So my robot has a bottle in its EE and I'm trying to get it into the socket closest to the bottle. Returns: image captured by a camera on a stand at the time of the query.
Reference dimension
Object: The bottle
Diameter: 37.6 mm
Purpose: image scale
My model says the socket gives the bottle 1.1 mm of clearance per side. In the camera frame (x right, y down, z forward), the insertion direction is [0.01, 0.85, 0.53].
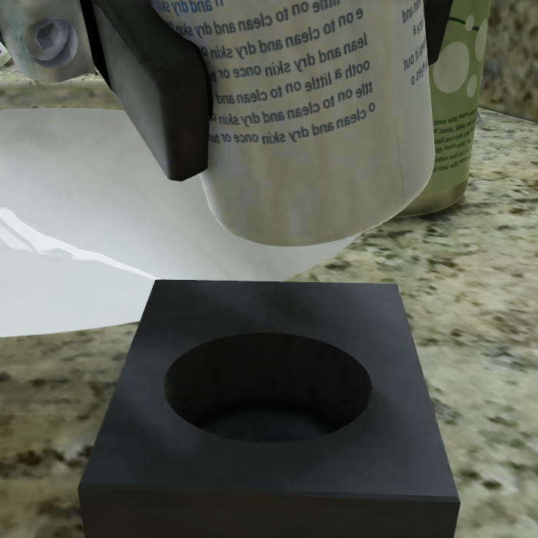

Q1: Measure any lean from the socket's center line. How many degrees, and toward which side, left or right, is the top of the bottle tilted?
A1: 13 degrees, left

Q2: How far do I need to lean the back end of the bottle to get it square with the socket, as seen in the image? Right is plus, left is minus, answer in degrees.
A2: 13°

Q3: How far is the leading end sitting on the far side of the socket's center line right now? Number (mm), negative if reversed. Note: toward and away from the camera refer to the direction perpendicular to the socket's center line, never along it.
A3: 3

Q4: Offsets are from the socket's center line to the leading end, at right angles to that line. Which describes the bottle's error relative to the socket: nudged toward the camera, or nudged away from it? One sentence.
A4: It's nudged away from the camera.

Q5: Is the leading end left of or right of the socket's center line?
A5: Right

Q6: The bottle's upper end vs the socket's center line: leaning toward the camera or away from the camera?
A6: Toward

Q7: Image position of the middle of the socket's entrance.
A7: (267, 381)

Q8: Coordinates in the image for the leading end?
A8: (321, 193)

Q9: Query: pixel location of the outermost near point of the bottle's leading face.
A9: (327, 249)

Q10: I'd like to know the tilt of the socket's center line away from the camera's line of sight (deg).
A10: 58

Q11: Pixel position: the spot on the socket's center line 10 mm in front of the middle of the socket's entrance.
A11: (268, 335)

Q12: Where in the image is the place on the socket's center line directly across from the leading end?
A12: (270, 197)

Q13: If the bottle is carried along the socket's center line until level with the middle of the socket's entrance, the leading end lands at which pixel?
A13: (311, 375)

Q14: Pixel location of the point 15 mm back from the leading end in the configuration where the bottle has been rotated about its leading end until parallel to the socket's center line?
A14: (326, 99)

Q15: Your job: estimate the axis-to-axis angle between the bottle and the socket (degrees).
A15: 17
